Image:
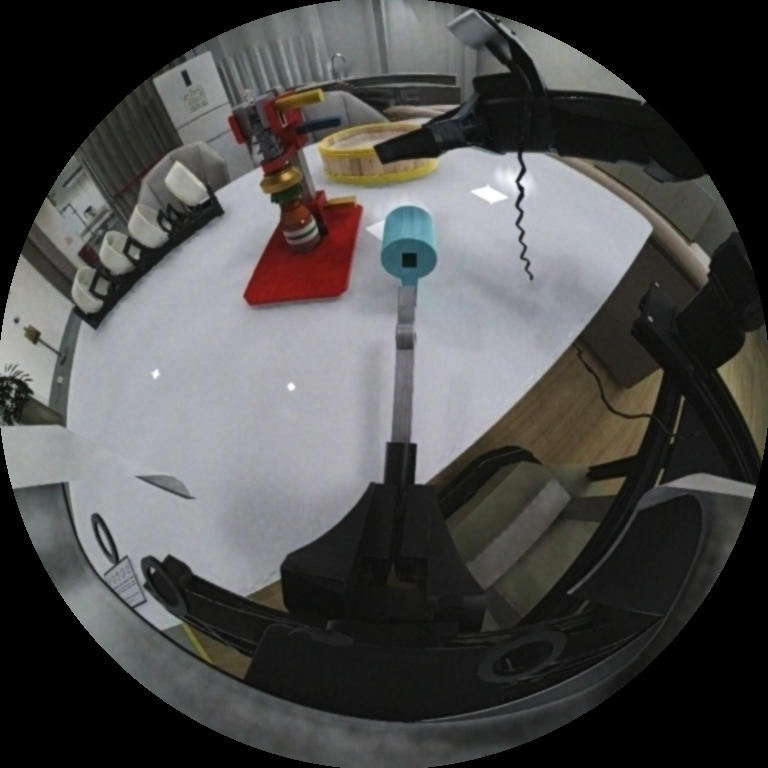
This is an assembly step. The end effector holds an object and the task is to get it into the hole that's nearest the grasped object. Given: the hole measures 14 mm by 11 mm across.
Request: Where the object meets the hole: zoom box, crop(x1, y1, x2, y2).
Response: crop(350, 210, 480, 340)
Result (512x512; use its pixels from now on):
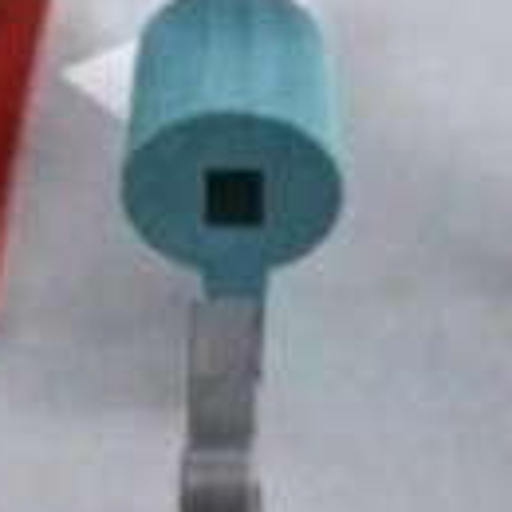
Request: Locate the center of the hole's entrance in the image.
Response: (232, 198)
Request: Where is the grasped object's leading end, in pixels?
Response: (229, 319)
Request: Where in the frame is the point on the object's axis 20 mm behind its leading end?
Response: (225, 427)
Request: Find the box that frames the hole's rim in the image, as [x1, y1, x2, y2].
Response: [199, 169, 263, 226]
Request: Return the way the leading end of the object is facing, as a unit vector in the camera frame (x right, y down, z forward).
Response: [0.06, -0.97, 0.23]
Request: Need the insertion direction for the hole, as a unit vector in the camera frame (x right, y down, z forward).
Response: [0.06, -0.92, 0.38]
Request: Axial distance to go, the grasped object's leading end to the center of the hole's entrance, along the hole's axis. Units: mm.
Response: 31 mm
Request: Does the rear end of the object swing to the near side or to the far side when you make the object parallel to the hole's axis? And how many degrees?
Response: 9 degrees to the near side
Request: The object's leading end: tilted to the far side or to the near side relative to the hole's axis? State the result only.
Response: near side
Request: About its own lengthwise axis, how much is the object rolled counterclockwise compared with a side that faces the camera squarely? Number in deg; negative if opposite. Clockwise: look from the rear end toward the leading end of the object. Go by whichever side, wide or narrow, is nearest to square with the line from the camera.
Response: 8
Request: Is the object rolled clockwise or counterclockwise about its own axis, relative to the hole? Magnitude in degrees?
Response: 6 degrees counterclockwise
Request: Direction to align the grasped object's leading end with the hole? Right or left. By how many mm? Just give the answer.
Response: 0 mm
